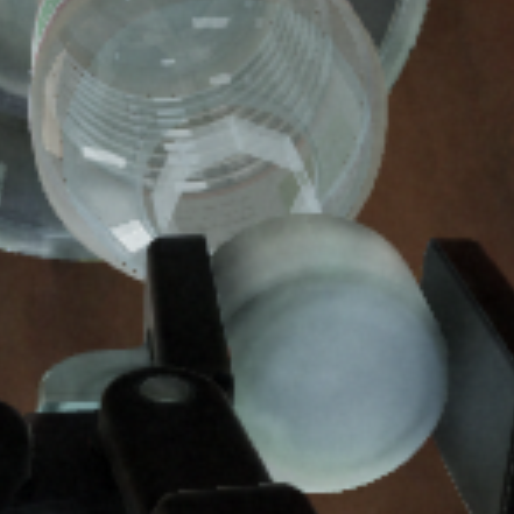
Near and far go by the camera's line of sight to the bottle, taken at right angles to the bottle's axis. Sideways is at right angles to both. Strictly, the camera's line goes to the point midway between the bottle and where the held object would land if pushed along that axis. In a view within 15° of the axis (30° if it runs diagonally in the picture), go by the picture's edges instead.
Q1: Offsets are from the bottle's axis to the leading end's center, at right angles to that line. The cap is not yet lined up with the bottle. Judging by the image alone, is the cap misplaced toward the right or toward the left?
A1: Toward the right
